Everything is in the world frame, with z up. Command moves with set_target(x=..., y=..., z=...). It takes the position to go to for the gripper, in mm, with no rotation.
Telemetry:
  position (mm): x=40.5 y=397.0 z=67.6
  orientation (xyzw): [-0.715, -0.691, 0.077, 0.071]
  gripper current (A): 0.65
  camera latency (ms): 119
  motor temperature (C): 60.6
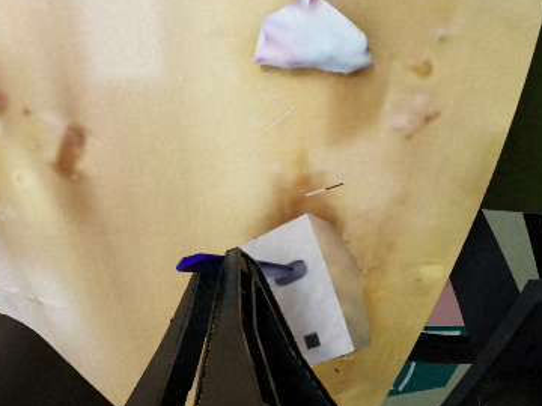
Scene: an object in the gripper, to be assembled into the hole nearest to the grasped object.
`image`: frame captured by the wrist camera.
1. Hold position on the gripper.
set_target(x=40.5, y=397.0, z=67.6)
